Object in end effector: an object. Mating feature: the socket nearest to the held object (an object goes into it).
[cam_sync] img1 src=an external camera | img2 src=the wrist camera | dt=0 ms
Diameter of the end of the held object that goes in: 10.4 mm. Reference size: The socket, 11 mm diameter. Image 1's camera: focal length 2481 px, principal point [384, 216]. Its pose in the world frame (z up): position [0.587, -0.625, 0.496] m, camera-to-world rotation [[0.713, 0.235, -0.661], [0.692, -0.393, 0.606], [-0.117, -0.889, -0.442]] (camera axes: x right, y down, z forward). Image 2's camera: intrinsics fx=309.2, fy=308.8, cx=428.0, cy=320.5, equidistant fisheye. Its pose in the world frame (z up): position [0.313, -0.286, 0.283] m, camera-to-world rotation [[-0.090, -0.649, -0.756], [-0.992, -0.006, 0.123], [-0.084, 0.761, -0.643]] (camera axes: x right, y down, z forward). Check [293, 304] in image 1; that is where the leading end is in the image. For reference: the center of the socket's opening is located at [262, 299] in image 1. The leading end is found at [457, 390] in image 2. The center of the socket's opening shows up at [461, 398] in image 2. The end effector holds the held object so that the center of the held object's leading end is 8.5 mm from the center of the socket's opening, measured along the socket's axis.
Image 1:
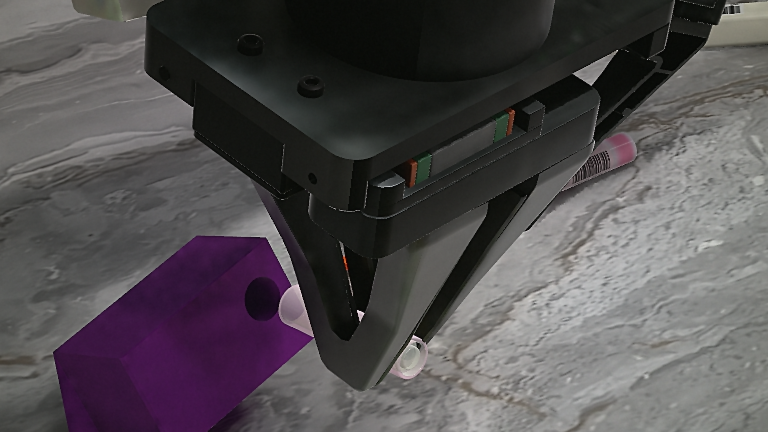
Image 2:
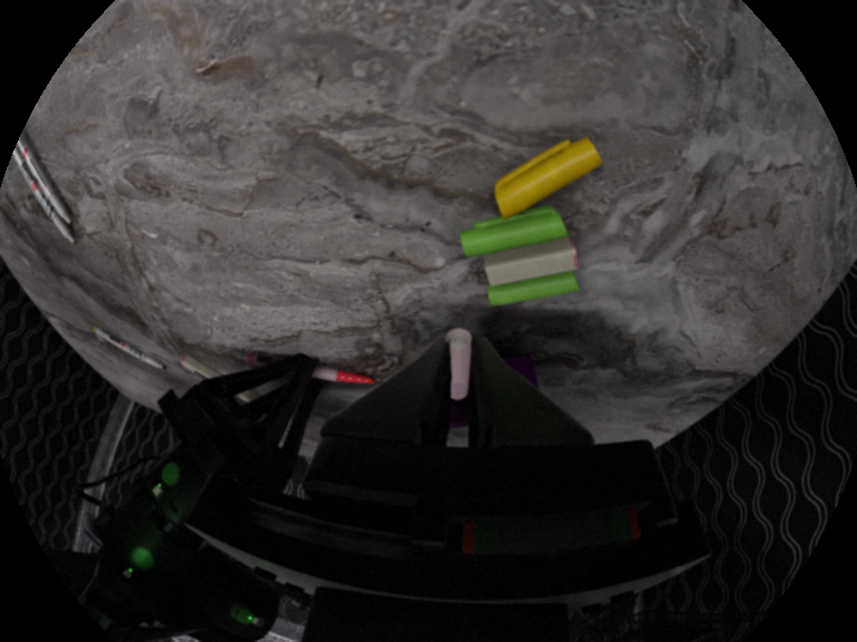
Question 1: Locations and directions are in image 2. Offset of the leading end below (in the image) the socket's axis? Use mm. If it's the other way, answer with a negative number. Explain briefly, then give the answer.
Leading end at [457, 390], socket at [461, 398]
Gap along the axis ≈ 8.5 mm
Pushed straight in, it lands at [457, 394]
Its miss has a component of 4.3 px toward the top of the picture
Scale that way ≈ 1.87 px/mm
Offset = 4.3 / 1.87 = 2.3 mm
Answer: -2.3
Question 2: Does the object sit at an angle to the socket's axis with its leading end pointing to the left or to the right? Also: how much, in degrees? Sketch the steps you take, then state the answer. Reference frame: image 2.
Leading end at [457, 390]
30 mm back along its center line: [458, 354]
If it were straight, that would be at [458, 374]
The difference has a component of 0.8 px to the right
At about 2.44 px/mm, that's 0.8 / 2.44 = 0.3 mm
Its tail end leans asin(0.3 / 30) = 1° that way, so its leading end points to the left
Answer: 1° left
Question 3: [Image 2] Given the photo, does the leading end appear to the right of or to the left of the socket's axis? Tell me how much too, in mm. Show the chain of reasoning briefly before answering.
Leading end at [457, 390], socket at [461, 398]
Gap along the axis ≈ 8.5 mm
Pushed straight in, it lands at [457, 394]
Its miss has a component of 4.6 px to the left
Scale that way ≈ 1.93 px/mm
Offset = 4.6 / 1.93 = 2.4 mm
Answer: 2.4 mm left
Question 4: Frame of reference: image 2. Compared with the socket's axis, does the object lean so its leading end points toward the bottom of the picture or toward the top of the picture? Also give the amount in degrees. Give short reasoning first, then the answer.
Leading end at [457, 390]
30 mm back along its center line: [458, 354]
If it were straight, that would be at [458, 374]
The difference has a component of 21.3 px toward the top of the picture
At about 2.33 px/mm, that's 21.3 / 2.33 = 9.1 mm
Its tail end leans asin(9.1 / 30) = 18° that way, so its leading end points toward the bottom of the picture
Answer: 18° down
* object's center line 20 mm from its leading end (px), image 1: [350, 330]
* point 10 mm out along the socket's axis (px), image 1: [287, 300]
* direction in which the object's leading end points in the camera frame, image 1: [-0.70, -0.29, 0.65]
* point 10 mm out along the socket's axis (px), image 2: [462, 394]
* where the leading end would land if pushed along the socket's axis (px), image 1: [272, 302]
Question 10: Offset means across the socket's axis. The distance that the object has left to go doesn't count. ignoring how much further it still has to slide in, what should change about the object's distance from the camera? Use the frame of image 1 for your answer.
make it closer
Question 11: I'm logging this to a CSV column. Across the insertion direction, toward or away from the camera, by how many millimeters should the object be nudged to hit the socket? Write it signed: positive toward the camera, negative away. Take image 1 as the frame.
3.2
